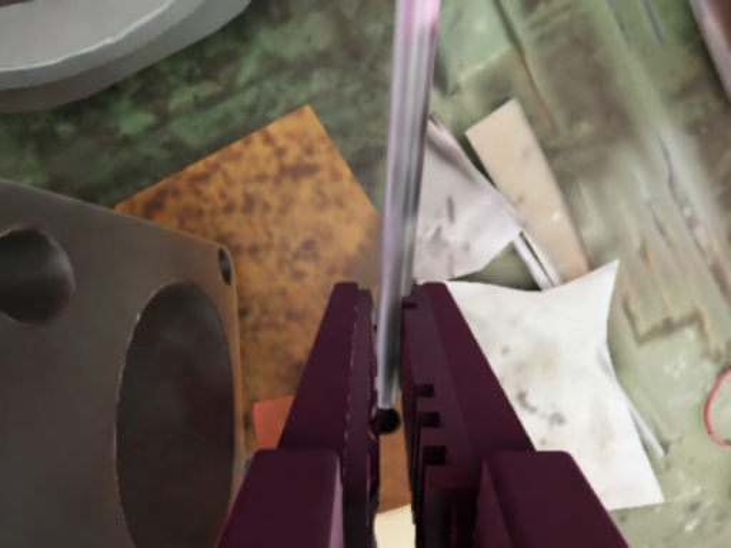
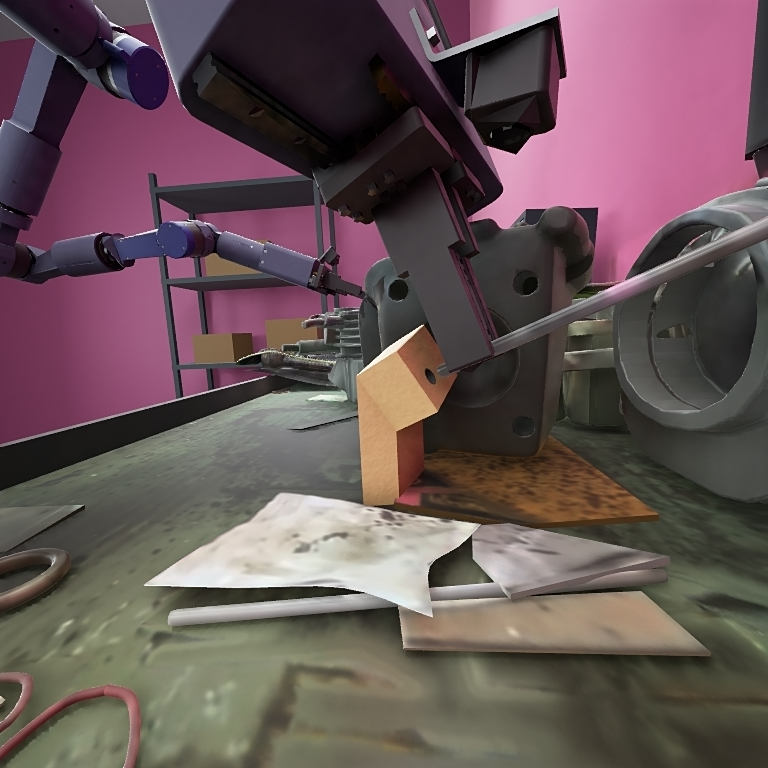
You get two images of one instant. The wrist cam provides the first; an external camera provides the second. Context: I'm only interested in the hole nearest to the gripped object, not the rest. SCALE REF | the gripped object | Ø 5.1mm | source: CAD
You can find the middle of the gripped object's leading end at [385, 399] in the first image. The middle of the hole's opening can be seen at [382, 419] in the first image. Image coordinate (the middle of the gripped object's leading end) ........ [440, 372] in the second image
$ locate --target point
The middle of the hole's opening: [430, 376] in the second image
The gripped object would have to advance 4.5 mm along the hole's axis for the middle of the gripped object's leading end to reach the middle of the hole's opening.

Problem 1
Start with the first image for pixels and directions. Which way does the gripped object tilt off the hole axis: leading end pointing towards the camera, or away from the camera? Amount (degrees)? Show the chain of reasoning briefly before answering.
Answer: If it were straight, the gripped object would be seen about 43° from end-on
It's seen about 47° from end-on
Its back end leans 47 - 43 = 4° away from the camera, so its leading end points towards the camera
So: towards, 4°
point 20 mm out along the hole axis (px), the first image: [389, 333]
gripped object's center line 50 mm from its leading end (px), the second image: [580, 310]
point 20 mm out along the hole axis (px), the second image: [475, 351]
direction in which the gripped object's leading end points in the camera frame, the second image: [-0.75, 0.35, 0.56]
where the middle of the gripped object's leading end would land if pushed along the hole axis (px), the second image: [430, 377]
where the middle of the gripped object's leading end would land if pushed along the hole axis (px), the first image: [384, 417]
